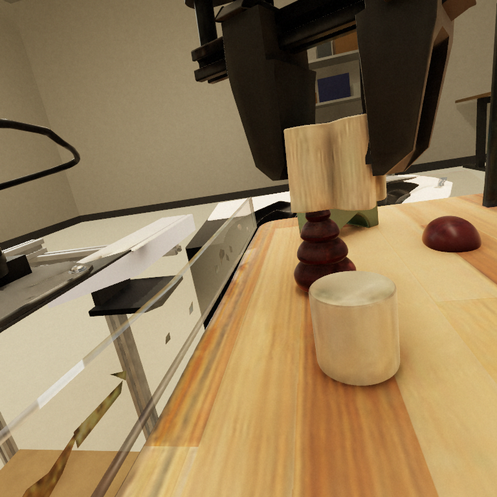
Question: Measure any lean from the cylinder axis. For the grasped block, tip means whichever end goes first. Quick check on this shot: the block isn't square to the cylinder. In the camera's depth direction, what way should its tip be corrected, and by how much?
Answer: Away from the camera, 4°
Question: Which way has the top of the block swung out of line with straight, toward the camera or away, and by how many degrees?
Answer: Away from the camera, 4°
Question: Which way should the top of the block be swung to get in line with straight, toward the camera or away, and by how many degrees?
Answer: Toward the camera, 4°
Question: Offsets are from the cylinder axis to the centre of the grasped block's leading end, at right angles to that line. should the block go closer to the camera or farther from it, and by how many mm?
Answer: farther from the camera, 1 mm
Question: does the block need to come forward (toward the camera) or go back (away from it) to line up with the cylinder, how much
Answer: back, 1 mm
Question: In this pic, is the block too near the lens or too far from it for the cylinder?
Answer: Too near
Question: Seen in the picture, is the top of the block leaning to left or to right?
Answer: right
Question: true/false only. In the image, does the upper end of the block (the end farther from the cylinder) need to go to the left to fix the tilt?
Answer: true
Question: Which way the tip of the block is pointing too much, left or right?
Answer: It points too much to the left.
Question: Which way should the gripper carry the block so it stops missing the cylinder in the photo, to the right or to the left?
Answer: It should carry it to the right.
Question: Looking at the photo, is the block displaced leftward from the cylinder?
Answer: Yes
